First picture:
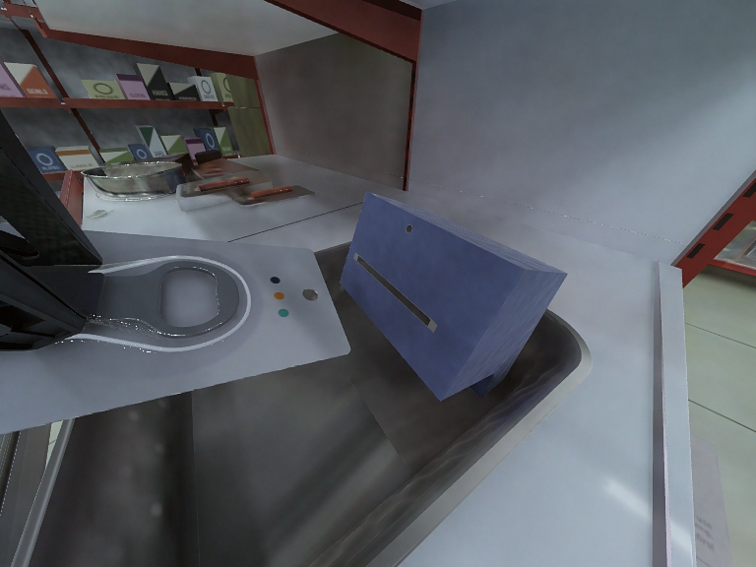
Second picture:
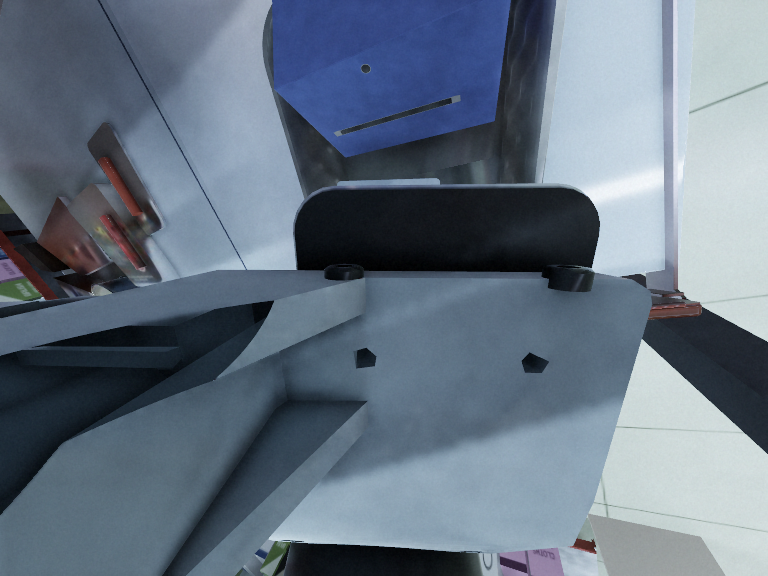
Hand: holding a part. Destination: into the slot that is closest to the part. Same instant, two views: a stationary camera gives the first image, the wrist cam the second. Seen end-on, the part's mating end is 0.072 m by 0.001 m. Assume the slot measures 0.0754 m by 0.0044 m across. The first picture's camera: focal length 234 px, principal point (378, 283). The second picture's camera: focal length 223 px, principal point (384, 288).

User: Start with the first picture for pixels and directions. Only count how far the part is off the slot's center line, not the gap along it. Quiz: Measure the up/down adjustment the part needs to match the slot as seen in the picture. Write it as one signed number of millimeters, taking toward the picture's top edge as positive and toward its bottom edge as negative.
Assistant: +4.7 mm

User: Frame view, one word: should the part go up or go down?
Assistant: up

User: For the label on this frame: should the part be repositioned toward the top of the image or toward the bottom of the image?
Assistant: Top

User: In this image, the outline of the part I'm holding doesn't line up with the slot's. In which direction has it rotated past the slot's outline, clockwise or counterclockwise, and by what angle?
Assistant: Clockwise, 19.2°.

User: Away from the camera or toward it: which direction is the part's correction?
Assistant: Toward the camera.

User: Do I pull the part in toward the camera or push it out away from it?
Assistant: Pull it in toward the camera, 9.9 mm.

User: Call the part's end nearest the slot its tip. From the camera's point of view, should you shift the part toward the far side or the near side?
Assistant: The near side
